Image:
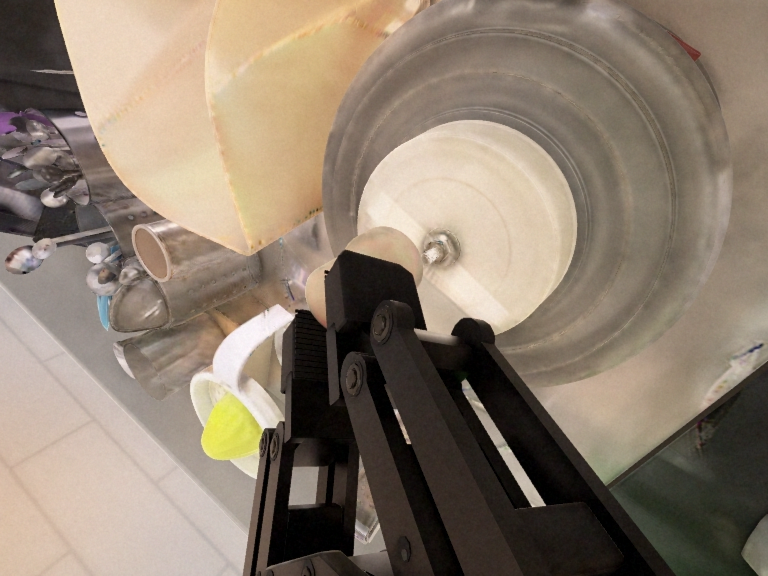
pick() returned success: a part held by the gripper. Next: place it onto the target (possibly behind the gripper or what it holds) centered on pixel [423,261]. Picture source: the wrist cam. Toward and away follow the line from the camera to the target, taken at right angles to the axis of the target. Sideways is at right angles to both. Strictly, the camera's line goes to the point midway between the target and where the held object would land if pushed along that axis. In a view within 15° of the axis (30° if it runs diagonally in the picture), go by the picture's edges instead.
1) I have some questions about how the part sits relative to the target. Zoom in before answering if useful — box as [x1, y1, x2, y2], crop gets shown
[330, 170, 490, 330]
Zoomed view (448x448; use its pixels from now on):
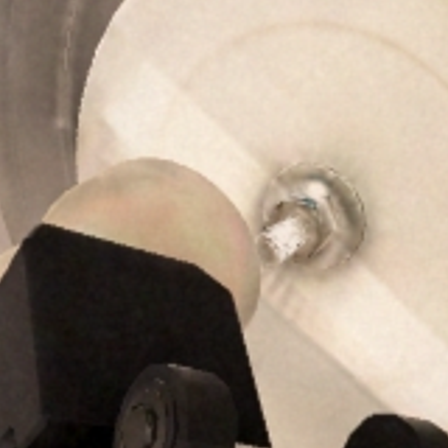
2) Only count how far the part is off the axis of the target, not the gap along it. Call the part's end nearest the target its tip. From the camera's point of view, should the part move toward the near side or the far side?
Toward the far side.
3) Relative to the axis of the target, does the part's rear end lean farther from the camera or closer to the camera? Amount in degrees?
Closer, 1°
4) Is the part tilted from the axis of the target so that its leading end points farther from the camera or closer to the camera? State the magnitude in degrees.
Farther, 1°
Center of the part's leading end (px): (165, 260)
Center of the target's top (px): (262, 255)
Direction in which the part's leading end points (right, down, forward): [0.50, -0.41, 0.76]
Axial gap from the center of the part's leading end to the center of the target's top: 29.2 mm
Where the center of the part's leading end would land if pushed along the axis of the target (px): (287, 180)
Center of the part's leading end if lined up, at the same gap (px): (141, 345)
